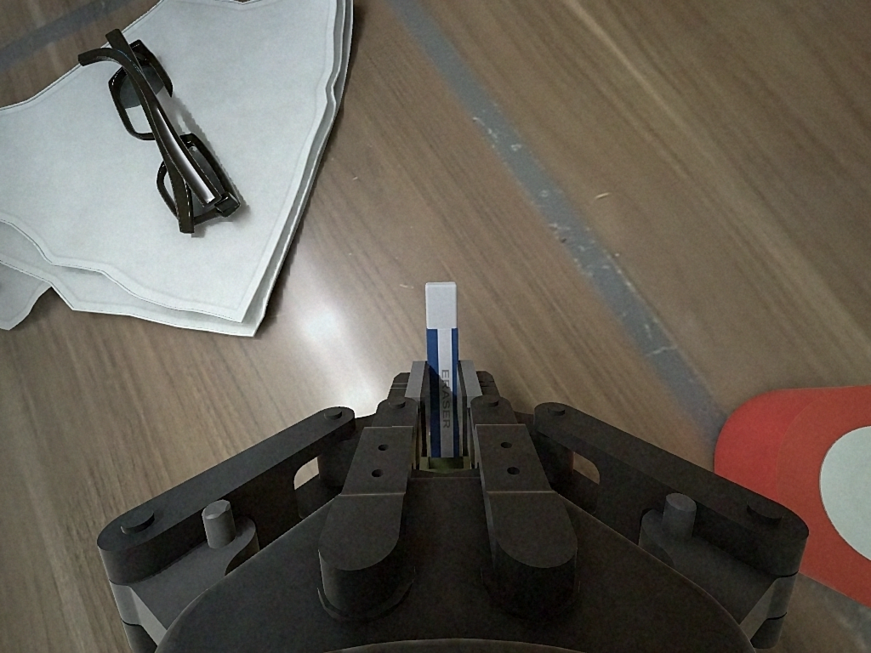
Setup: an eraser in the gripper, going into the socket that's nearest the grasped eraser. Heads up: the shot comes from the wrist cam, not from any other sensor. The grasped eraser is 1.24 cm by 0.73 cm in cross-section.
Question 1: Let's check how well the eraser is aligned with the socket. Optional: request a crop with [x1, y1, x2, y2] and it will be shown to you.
[390, 360, 520, 490]
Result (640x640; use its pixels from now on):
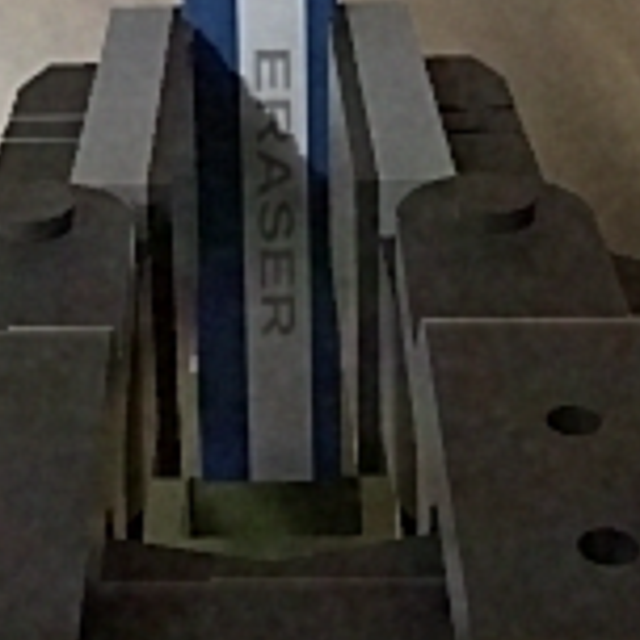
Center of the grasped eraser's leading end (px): (270, 459)
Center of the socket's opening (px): (272, 505)
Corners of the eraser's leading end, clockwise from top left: (200, 437), (338, 434), (343, 483), (199, 486)
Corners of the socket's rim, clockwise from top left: (187, 476), (361, 475), (362, 536), (177, 538)
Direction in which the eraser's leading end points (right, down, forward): [0.03, 0.96, 0.27]
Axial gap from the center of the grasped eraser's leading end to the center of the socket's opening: 2 mm
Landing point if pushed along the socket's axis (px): (271, 478)
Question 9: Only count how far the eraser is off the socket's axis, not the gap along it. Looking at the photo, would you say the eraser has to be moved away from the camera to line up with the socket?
No
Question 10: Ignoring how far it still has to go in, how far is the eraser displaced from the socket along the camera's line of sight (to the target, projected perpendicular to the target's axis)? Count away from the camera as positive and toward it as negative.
+5 mm
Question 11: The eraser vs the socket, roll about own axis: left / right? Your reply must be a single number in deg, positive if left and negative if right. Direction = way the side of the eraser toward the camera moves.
-3
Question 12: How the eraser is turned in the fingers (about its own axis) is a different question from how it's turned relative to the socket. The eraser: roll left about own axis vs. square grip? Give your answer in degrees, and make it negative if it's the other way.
-1
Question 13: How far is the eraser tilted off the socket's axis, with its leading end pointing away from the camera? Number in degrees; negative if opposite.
7
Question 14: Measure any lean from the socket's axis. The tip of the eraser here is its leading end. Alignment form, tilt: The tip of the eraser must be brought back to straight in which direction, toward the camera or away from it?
The tip must be brought back 7° toward the camera.
